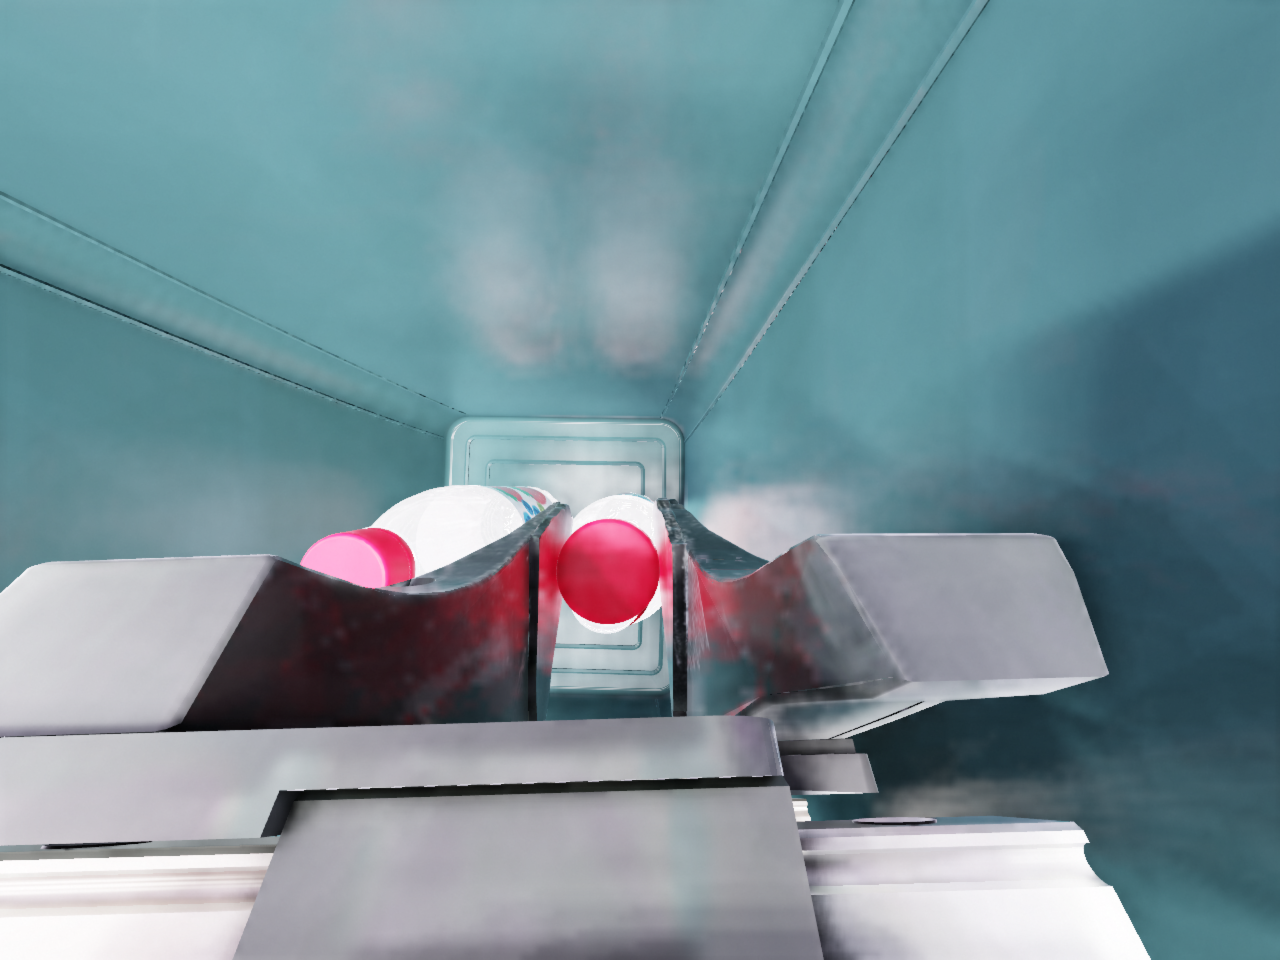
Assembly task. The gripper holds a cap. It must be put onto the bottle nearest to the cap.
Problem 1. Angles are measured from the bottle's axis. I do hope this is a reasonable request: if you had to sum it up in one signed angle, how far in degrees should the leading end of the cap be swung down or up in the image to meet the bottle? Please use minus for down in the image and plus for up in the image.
+5°
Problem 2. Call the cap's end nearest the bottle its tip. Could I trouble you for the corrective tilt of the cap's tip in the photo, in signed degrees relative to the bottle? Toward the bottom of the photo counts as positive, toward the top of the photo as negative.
-5°
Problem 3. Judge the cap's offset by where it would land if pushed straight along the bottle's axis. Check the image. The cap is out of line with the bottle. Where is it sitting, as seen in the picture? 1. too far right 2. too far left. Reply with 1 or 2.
1
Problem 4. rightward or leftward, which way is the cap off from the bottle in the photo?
rightward
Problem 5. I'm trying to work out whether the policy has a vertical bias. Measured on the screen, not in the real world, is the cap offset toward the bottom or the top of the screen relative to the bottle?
Top
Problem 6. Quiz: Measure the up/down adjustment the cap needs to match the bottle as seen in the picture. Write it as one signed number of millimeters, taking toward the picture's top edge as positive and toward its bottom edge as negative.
-10.7 mm
